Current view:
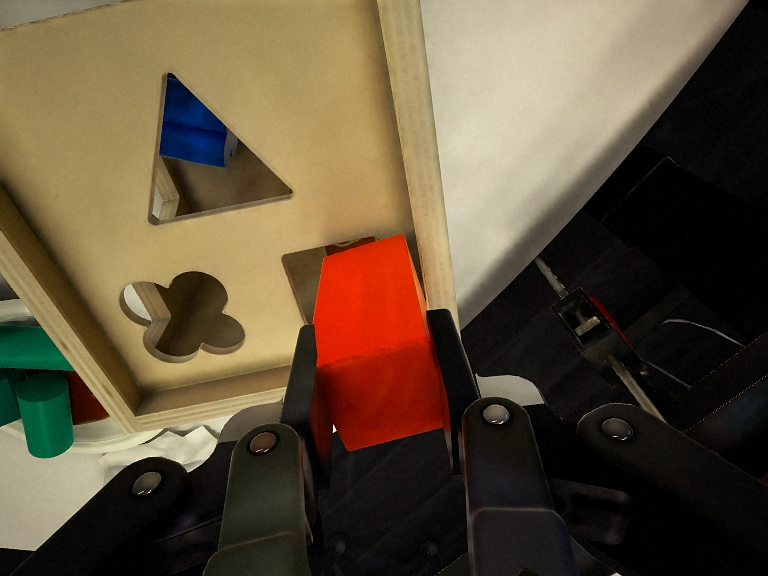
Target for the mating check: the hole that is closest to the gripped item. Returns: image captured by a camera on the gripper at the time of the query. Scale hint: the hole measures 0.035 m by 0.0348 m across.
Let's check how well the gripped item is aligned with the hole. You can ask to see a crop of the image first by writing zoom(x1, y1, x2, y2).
zoom(230, 120, 610, 500)
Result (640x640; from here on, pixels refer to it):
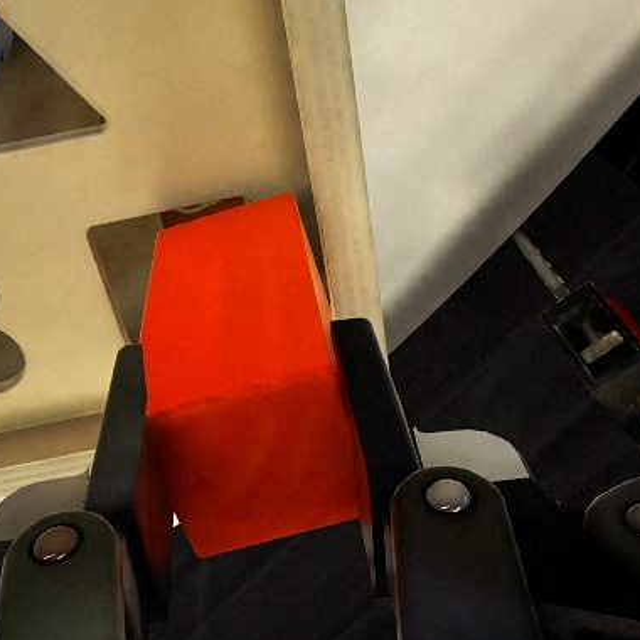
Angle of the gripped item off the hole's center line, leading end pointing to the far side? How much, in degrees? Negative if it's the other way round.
4
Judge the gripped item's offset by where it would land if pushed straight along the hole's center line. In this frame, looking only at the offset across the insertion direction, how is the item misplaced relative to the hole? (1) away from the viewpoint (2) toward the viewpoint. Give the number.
2
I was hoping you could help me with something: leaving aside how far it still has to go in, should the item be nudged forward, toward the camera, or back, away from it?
back
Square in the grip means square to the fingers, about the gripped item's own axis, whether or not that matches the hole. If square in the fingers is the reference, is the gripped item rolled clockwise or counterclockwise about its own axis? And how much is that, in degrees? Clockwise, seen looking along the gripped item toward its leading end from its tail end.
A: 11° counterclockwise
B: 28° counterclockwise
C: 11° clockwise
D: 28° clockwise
A
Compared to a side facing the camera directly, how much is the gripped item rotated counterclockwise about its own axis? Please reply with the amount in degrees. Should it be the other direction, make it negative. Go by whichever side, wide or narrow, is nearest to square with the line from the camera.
14
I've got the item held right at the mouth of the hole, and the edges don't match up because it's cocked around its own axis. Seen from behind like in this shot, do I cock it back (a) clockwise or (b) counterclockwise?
a
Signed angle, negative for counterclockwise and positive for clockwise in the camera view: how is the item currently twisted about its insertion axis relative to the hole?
-7°
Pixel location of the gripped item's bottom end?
(245, 269)
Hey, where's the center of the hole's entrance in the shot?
(185, 280)
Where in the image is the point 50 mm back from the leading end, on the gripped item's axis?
(258, 424)
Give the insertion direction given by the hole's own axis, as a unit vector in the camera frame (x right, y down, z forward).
[-0.08, -0.54, 0.84]
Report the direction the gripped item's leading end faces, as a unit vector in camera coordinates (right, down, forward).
[-0.05, -0.49, 0.87]
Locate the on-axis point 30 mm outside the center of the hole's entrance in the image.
(184, 367)
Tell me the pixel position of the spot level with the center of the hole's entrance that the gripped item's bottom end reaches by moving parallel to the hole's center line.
(243, 254)
